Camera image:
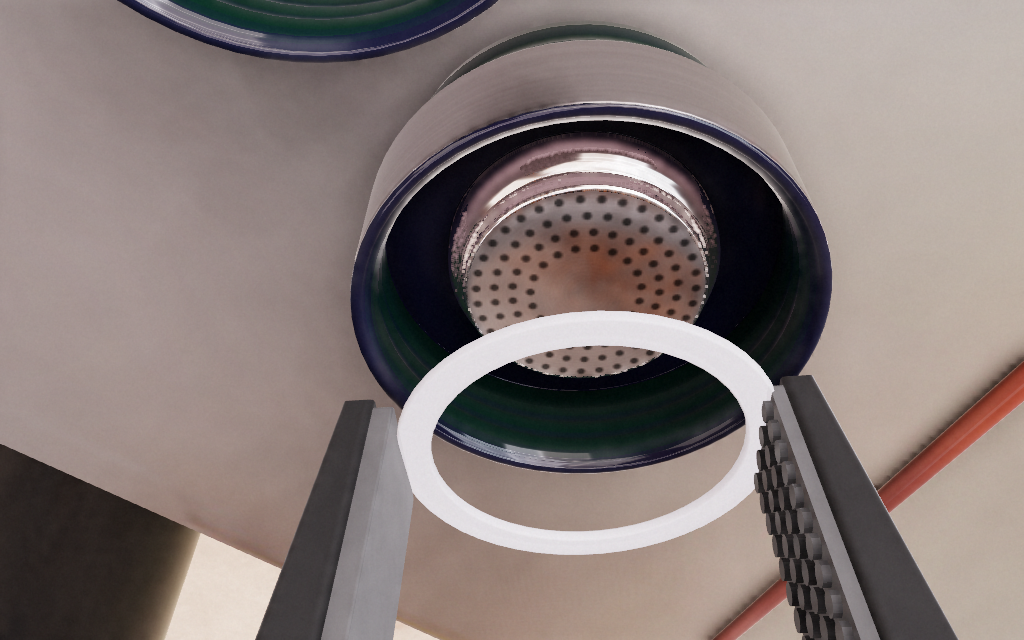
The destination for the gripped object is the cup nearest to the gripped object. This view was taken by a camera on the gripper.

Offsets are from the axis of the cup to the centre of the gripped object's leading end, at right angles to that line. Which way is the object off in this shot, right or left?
It's off to the left.

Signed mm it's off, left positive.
1.6 mm

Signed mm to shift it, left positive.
-1.6 mm

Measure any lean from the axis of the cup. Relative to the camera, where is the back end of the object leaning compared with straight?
Away from the camera

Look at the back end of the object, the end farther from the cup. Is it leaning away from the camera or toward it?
Away

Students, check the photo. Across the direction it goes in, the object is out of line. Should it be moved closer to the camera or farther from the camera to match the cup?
Closer

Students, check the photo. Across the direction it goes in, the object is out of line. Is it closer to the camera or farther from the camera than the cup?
Farther
